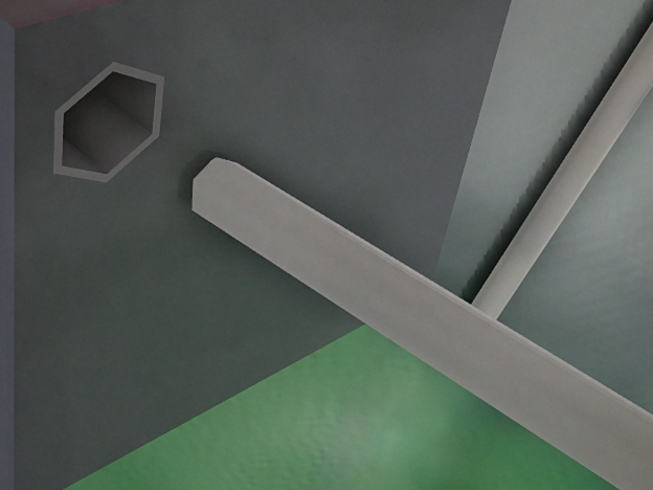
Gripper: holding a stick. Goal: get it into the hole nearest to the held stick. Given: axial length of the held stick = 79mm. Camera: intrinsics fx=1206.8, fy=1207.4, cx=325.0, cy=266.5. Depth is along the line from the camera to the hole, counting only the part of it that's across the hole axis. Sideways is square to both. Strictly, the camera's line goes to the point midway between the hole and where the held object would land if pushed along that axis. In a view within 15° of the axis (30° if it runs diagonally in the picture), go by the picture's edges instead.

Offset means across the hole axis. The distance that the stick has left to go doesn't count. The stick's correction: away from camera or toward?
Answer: Toward the camera.

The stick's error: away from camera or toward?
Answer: Away from the camera.

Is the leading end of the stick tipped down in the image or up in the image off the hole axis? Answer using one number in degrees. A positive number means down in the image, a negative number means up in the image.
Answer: 5

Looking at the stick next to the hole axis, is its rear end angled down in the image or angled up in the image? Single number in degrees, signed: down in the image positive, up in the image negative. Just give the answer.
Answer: -5
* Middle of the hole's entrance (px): (109, 124)
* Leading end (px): (210, 183)
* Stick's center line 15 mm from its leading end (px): (390, 296)
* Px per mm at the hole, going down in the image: 17.6
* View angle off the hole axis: 49°
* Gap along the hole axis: 1.6 mm
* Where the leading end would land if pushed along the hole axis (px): (194, 171)
